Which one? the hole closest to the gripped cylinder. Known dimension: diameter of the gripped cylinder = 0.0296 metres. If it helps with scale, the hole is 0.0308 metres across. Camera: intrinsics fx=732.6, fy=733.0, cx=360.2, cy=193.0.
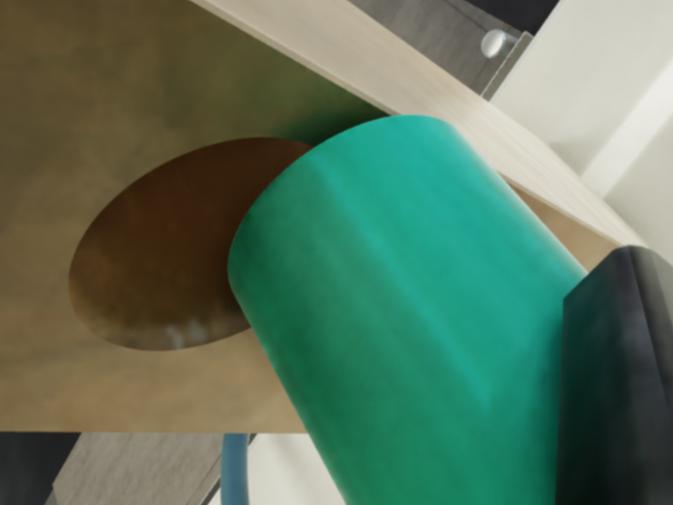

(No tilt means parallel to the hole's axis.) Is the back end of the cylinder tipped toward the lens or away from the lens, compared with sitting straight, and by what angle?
Away from the lens, 3°

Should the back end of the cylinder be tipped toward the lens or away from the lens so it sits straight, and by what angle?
Toward the lens, 3°

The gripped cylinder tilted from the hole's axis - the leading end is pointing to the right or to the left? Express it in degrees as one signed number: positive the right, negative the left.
-1

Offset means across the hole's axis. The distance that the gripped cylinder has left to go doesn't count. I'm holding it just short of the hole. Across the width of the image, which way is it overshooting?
To the right.

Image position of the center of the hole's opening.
[222, 254]

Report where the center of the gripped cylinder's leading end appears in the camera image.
[353, 220]

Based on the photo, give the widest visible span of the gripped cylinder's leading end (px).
276 px

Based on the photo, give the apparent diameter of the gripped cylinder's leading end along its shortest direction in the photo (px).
149 px

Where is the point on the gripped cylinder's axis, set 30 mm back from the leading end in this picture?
[524, 463]

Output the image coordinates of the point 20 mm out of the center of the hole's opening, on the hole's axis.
[301, 412]

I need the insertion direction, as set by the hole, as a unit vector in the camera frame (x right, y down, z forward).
[-0.47, -0.65, 0.60]

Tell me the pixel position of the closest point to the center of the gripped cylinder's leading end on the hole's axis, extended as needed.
[232, 273]

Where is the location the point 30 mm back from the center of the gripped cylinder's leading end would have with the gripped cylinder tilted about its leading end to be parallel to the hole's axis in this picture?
[518, 462]

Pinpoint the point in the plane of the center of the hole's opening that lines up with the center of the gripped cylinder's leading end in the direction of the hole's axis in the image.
[341, 202]

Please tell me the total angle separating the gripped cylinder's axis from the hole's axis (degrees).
3°
